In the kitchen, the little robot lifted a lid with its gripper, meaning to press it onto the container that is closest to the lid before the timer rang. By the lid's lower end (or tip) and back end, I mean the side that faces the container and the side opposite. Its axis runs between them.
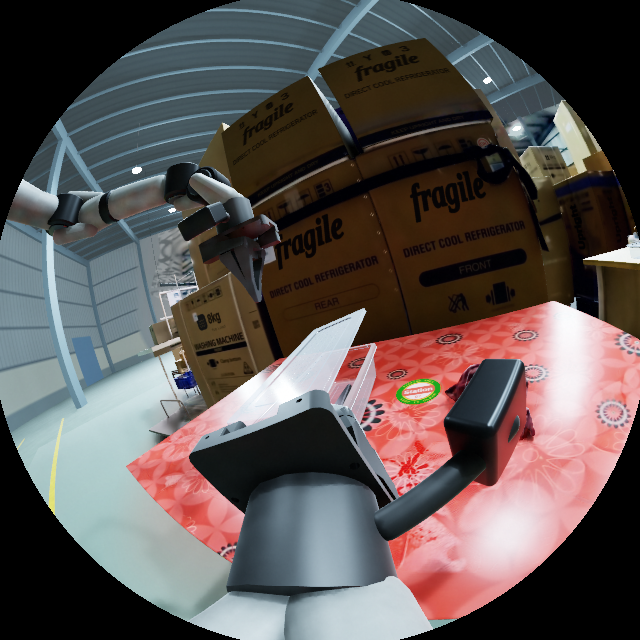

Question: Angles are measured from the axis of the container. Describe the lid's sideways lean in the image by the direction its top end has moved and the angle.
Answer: Left, 11°
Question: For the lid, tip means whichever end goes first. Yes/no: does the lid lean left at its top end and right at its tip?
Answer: yes
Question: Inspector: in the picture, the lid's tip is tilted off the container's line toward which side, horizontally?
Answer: Right
